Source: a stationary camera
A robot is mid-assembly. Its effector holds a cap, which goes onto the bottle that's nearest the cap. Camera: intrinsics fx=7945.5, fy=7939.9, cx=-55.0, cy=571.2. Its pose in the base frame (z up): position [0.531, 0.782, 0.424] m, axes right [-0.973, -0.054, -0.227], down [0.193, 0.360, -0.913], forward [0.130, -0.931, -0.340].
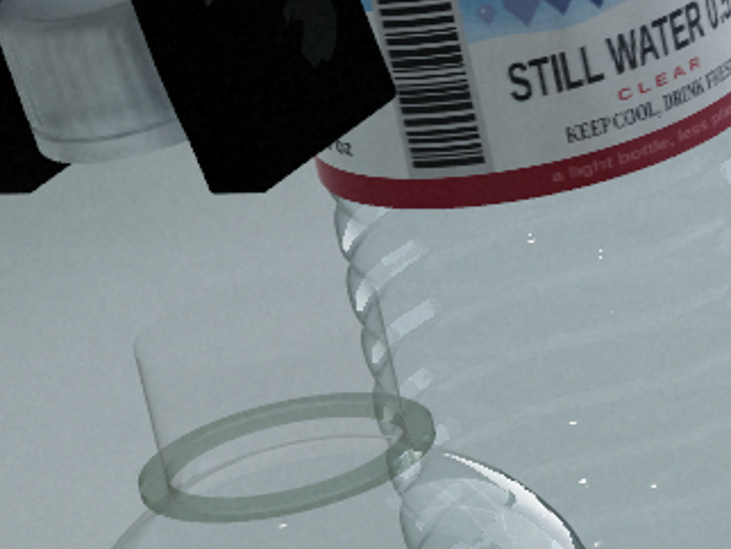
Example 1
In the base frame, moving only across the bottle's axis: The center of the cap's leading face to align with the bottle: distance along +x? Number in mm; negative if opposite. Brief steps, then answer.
Move right ≈ 2.9 mm, along [-1.00, -0.09, 0.00]
Move farther from the camera ≈ -11.1 mm, along [0.09, -1.00, 0.00]
x: 2.9 × -1.0 + -11.1 × 0.09 = -3.9 mm
Answer: -3.9
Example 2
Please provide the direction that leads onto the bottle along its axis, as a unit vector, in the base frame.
[0.00, 0.00, -1.00]
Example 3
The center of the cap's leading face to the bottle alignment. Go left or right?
right
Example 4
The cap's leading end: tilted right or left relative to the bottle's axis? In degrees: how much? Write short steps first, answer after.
Leading end at [172, 96]
10 mm back along its center line: [138, 5]
If it were straight, that would be at [150, 0]
The difference has a component of 12.8 px left
At about 10.27 px/mm, that's 12.8 / 10.27 = 1.2 mm
Its rear end leans asin(1.2 / 10) = 7° that way, so its leading end points right
Answer: 7 degrees right
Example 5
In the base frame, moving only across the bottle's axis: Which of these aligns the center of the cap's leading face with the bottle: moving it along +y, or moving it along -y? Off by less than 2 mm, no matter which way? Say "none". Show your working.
Move right ≈ 2.9 mm, along [-1.00, -0.09, 0.00]
Move farther from the camera ≈ -11.1 mm, along [0.09, -1.00, 0.00]
y: 2.9 × -0.09 + -11.1 × -1.0 = 10.8 mm
Answer: +y
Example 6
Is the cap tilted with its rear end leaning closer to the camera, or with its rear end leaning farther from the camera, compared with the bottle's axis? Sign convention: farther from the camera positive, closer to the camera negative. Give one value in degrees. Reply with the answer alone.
-2
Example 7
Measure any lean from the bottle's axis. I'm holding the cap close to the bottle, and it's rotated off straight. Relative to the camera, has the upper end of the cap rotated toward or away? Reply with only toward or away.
toward
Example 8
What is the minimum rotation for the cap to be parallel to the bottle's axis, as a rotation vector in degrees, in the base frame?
[2, -7, 0]
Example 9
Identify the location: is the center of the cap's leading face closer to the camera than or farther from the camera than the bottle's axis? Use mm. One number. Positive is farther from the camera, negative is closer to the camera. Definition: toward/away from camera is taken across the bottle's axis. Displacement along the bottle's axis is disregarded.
11.1
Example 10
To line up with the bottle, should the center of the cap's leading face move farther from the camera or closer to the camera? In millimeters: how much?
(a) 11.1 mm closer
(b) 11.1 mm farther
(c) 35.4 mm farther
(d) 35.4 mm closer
a
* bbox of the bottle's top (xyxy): [138, 389, 432, 508]
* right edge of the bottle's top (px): [433, 413]
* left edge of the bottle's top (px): [136, 482]
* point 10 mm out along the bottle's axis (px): [262, 354]
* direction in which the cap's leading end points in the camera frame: [0.35, 0.87, 0.36]
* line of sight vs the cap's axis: 72 degrees
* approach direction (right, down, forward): [0.23, 0.91, 0.34]
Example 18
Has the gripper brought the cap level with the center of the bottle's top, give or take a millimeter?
no
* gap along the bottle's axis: 34.3 mm
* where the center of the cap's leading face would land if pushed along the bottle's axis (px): [247, 418]
